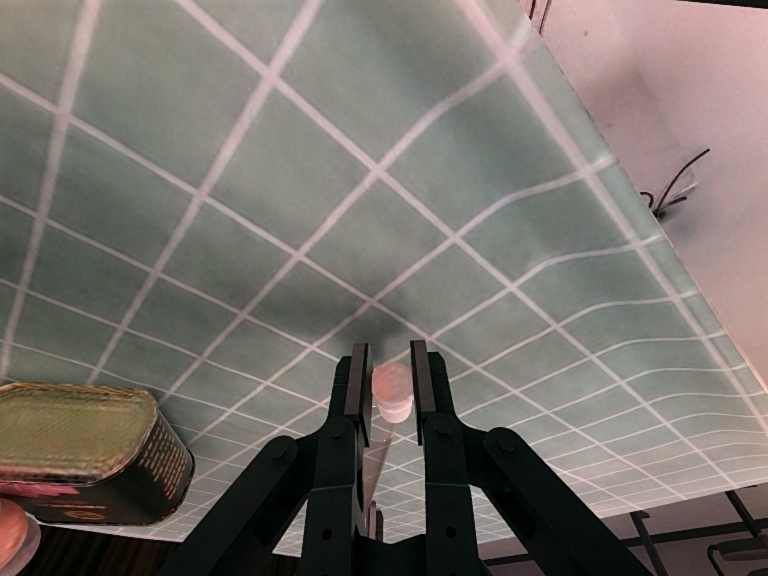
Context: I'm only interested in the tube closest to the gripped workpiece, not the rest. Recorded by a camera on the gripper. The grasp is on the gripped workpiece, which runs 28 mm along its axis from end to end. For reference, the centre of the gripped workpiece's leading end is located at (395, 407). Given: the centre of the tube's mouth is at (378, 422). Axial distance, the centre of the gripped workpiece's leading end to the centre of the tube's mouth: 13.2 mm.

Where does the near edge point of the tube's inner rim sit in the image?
(373, 439)
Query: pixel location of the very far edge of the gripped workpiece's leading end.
(399, 392)
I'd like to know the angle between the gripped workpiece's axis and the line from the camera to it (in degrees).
23 degrees
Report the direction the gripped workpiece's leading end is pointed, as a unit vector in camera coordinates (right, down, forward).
[0.08, 0.68, 0.73]
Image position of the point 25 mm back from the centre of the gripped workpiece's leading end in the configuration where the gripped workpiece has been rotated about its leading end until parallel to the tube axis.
(403, 381)
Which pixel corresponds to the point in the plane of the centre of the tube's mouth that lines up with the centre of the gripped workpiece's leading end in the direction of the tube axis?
(391, 419)
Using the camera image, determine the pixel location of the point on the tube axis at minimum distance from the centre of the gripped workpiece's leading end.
(381, 410)
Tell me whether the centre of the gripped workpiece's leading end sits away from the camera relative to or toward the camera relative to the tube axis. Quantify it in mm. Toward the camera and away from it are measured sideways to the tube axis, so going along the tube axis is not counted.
away, 4 mm
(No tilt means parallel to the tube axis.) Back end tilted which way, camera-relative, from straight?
Toward the camera.
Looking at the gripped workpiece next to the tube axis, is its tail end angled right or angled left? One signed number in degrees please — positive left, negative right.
10
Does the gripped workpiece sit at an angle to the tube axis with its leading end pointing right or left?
right
